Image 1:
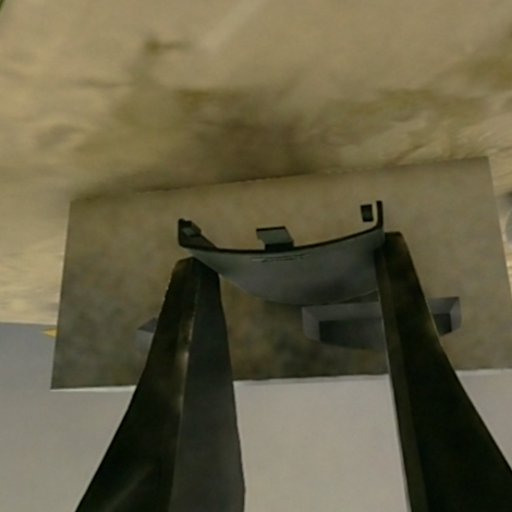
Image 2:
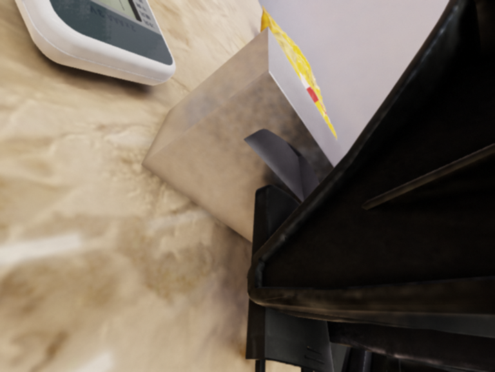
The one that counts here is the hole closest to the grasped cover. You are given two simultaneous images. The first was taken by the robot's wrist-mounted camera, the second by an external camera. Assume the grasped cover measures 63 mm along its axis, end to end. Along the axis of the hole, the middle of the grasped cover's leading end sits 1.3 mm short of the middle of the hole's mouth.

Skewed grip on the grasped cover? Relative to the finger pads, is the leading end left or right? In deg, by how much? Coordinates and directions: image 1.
0.1 deg right
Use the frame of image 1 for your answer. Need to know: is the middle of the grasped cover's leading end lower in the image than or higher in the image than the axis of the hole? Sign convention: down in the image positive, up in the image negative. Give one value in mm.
-10.0
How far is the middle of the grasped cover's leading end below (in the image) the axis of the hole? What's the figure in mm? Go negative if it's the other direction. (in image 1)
-10.0
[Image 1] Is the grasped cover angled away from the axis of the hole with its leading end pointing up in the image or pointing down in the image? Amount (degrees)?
0.0 deg
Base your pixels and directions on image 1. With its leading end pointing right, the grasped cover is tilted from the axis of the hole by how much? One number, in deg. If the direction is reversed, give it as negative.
-1.1
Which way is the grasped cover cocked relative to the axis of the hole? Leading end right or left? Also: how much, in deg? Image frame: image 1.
1.1 deg left
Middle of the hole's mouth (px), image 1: [380, 325]
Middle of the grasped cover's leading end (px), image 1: [318, 289]
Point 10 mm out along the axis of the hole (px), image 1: [379, 320]
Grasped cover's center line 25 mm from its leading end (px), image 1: [304, 269]
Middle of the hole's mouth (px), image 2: [292, 169]
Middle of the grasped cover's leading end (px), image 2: [290, 204]
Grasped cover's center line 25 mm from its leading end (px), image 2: [294, 259]
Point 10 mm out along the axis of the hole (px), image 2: [294, 189]
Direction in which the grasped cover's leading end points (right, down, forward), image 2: [0.07, -0.73, 0.68]
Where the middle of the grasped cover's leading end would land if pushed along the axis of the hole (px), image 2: [290, 202]
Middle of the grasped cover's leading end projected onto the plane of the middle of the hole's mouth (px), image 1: [318, 290]
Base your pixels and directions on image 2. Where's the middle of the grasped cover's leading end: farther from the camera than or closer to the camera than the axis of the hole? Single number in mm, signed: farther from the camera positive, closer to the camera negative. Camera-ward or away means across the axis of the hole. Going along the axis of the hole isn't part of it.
+19.4
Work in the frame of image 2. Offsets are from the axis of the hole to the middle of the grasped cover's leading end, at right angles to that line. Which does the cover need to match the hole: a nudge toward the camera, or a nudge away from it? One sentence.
It needs a nudge toward the camera.
